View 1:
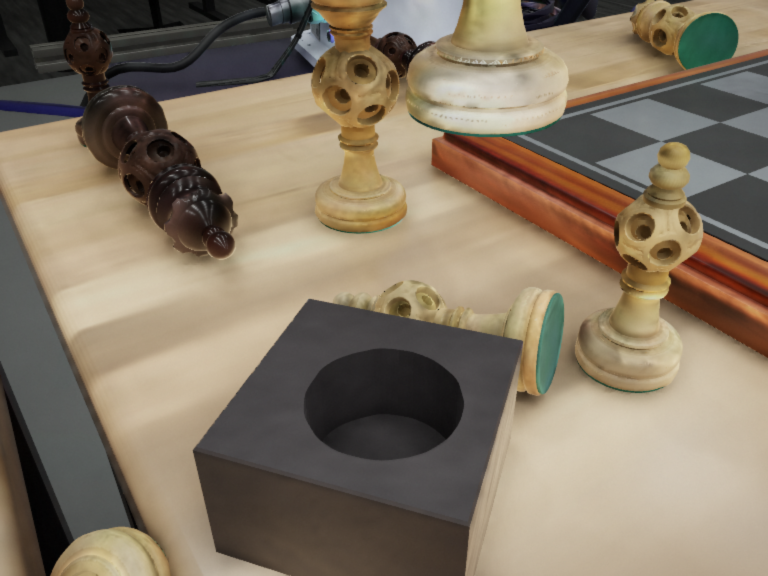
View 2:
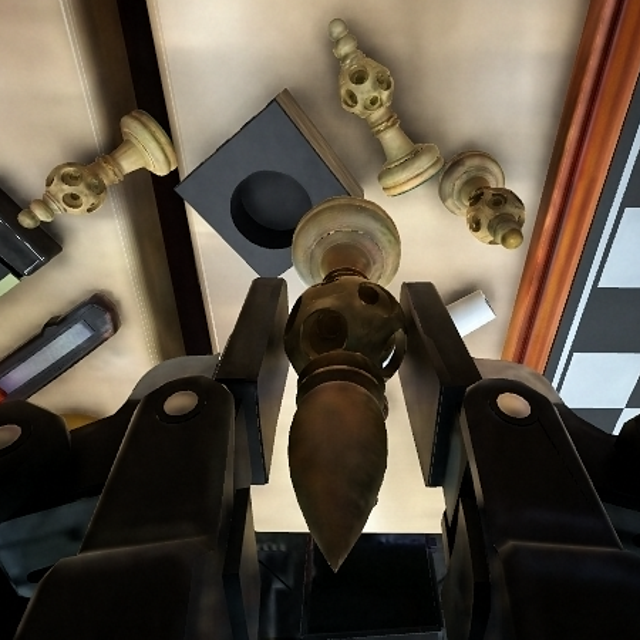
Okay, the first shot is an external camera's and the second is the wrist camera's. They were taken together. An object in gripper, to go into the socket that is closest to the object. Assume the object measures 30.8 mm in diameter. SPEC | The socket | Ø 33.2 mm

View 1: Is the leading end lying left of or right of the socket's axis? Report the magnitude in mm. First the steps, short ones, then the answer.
Leading end at (483, 108), socket at (383, 399)
Gap along the axis ≈ 53.0 mm
Pushed straight in, it lands at (467, 326)
Its miss has a component of 80.9 px right
Scale that way ≈ 4.51 px/mm
Offset = 80.9 / 4.51 = 17.9 mm
Final answer: 17.9 mm right
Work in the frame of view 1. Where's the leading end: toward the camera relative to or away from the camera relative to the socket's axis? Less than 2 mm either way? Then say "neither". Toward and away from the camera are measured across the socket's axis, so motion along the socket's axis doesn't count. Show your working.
View 1: leading end at (483, 108), socket at (383, 399)
View 2: leading end at (346, 245), socket at (271, 211)
Let g be the gap along the axis, d the offset away from view 1's camera, and s the offset to the right in view 1
s ≈ 18.0 mm
In view 1 it looks 55.5 mm out along the axis: 0.73 g + 0.68 d - 0.06 s = 55.5
In view 2 it looks 0.3 mm out along the axis: 0.38 g - 0.9 d + 0.19 s = 0.3
Solving: g = 53.3 mm, d = 26.0 mm
Final answer: away
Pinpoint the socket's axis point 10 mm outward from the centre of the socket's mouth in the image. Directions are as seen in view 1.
(383, 361)
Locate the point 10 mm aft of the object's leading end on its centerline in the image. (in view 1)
(487, 56)
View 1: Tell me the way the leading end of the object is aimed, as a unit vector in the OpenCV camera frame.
[0.01, 0.83, 0.55]
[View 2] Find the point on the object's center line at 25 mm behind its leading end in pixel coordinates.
(345, 289)
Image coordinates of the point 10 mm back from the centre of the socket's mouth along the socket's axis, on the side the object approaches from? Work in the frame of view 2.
(267, 221)
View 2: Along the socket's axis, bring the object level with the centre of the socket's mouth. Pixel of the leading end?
(346, 188)
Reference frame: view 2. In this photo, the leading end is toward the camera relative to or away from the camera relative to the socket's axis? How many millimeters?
17.0 mm toward
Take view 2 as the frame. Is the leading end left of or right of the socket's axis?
right
